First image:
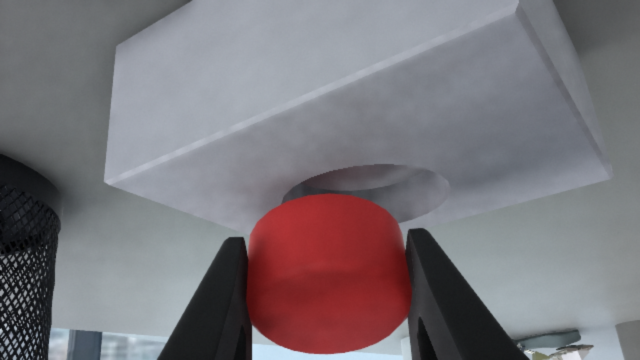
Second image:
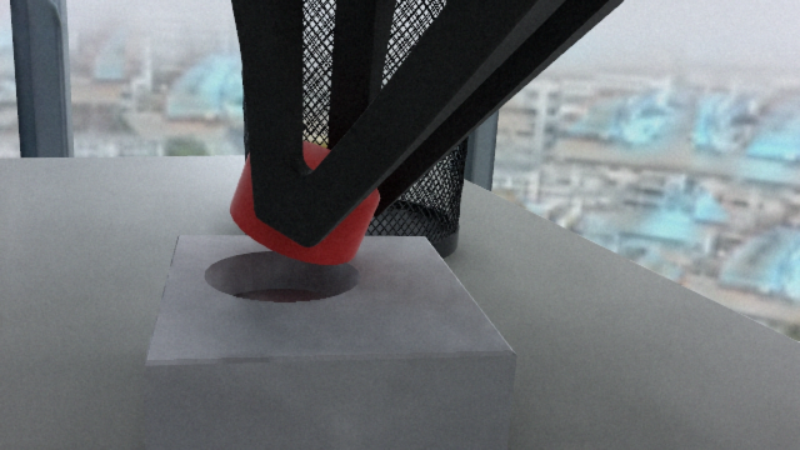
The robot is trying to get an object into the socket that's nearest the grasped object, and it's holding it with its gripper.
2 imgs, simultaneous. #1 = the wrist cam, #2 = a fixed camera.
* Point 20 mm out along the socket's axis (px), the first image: (376, 300)
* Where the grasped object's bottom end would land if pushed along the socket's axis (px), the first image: (322, 208)
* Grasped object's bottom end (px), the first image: (325, 246)
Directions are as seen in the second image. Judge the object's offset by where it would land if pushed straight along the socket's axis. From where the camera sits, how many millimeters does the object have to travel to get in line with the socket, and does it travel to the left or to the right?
2.3 mm, to the left
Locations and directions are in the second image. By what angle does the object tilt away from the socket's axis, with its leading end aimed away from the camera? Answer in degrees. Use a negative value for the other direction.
10
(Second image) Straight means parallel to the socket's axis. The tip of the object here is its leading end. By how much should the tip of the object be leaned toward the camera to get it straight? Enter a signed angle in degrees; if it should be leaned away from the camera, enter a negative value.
10°
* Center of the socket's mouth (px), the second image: (283, 274)
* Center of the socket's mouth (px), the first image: (365, 201)
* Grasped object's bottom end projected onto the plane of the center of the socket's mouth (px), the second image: (293, 261)
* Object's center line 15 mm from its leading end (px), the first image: (330, 312)
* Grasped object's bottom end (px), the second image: (294, 227)
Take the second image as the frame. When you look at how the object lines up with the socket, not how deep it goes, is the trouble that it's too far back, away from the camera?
Yes
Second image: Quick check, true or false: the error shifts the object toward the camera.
False
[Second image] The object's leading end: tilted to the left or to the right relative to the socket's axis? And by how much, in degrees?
Left, 18 deg
